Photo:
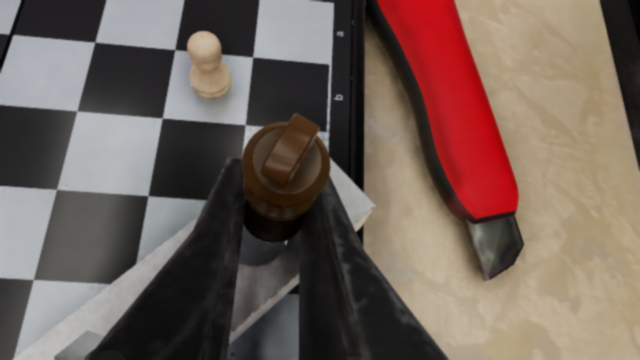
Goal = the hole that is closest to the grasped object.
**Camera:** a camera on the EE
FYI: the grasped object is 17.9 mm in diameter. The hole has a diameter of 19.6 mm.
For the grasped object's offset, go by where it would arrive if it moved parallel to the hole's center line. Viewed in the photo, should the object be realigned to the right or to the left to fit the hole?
Left
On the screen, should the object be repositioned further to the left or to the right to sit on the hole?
It should be repositioned further to the left.
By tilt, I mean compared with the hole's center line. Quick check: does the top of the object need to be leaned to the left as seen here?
Yes.
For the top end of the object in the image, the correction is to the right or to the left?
left
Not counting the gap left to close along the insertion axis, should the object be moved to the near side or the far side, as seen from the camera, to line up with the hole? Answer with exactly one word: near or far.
near
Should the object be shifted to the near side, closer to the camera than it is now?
Yes
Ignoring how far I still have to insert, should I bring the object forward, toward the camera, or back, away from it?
I should bring it forward.
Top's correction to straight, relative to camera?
5° away from the camera.
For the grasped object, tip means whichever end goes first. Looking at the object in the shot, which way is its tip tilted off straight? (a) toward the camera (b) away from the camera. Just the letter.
b
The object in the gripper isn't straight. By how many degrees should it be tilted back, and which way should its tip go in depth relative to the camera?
5°, tip toward the camera
